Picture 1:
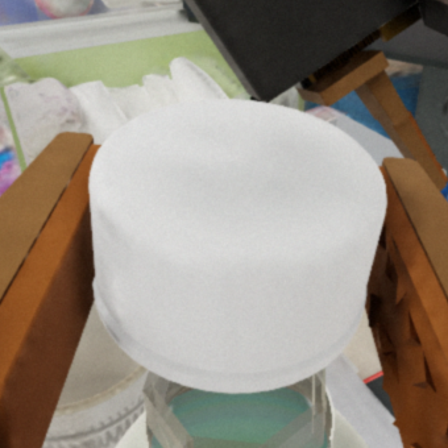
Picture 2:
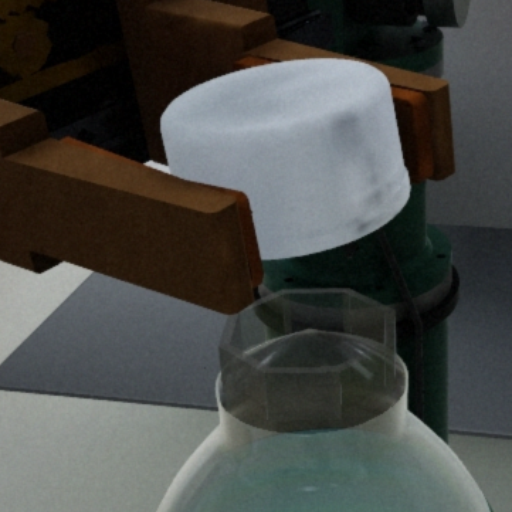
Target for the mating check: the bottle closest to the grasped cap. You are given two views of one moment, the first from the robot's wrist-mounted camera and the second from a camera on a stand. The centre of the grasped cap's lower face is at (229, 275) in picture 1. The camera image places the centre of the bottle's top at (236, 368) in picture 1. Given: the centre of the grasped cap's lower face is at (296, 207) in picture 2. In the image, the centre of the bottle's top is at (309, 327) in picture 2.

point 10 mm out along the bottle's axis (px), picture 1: (234, 312)
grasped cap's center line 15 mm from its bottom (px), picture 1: (239, 168)
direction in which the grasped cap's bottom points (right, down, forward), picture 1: [-0.07, 0.83, 0.55]
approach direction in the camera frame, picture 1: [0.03, 0.88, 0.48]
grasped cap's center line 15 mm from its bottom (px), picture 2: (275, 100)
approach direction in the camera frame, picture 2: [0.02, 0.91, 0.41]
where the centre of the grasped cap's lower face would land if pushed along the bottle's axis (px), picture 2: (303, 322)
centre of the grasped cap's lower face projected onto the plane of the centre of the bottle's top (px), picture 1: (233, 377)

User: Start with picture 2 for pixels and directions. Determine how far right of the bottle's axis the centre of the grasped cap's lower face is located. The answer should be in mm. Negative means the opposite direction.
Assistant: -0.8

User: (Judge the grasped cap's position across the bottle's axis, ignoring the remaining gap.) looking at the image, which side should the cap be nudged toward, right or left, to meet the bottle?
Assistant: right

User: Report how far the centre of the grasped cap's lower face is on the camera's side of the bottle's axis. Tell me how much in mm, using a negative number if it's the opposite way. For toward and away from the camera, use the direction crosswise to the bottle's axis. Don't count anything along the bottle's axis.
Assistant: -1.4

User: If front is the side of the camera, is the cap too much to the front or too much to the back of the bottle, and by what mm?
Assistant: Too much to the back, 1.4 mm.

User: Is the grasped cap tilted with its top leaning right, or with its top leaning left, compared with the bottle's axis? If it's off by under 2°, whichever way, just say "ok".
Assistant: left

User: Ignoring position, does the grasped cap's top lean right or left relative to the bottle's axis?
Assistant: left
